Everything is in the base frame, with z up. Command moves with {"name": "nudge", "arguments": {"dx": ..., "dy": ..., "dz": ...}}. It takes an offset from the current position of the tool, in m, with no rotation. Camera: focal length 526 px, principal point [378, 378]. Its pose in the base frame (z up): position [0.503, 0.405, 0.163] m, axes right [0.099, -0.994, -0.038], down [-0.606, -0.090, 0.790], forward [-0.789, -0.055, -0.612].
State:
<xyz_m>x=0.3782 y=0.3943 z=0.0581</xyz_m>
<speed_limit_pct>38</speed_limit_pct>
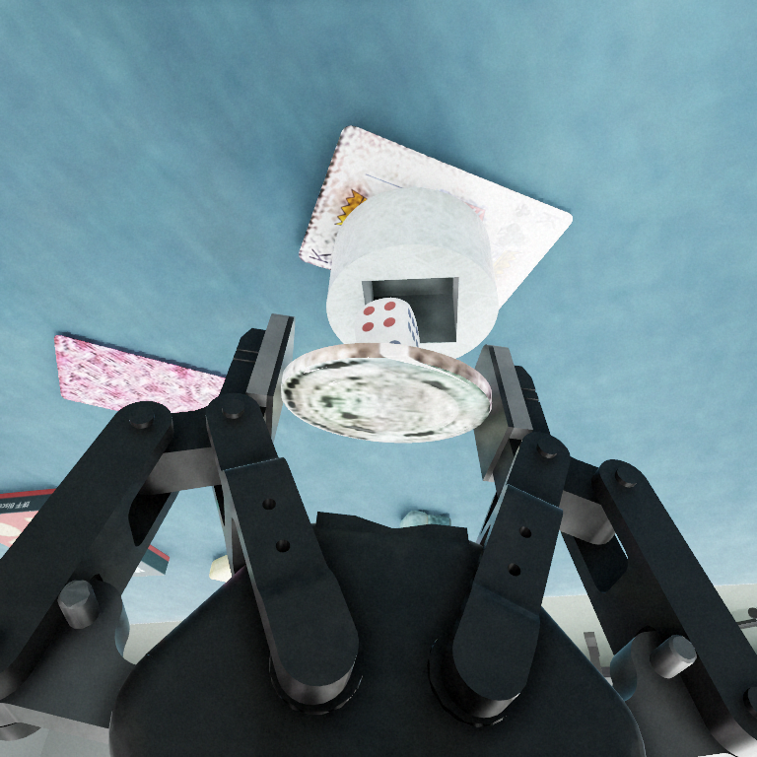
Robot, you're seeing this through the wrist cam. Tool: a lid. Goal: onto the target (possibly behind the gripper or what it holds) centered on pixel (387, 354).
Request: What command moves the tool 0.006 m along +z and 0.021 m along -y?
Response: {"name": "nudge", "arguments": {"dx": 0.0000, "dy": -0.0210, "dz": 0.0060}}
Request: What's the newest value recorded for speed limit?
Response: 38%
